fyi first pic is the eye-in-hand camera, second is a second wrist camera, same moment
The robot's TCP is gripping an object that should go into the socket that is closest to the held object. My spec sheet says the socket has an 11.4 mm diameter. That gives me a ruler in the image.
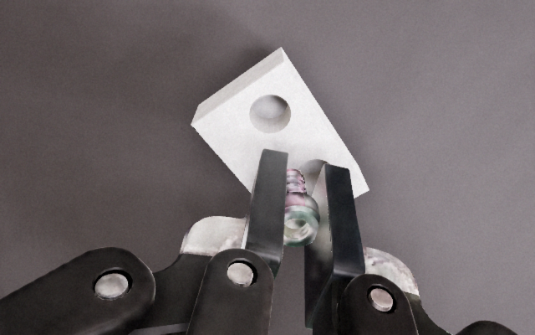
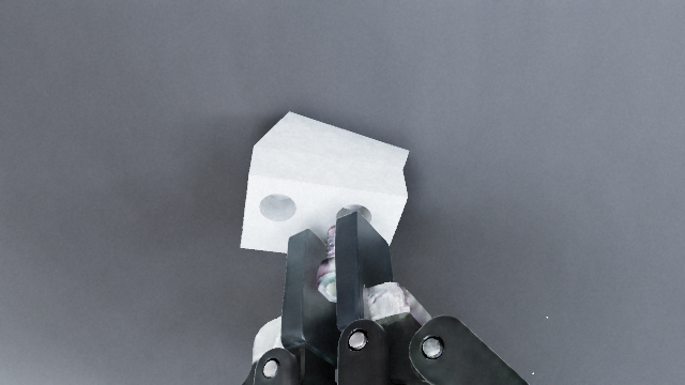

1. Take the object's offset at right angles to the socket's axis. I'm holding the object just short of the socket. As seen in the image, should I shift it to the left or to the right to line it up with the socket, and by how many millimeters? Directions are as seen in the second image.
To the right, 4.9 mm

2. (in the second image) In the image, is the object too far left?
Yes

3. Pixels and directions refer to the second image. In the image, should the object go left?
No

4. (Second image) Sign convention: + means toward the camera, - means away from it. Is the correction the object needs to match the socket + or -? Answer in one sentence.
The correction is +.

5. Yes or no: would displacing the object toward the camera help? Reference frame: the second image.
Yes
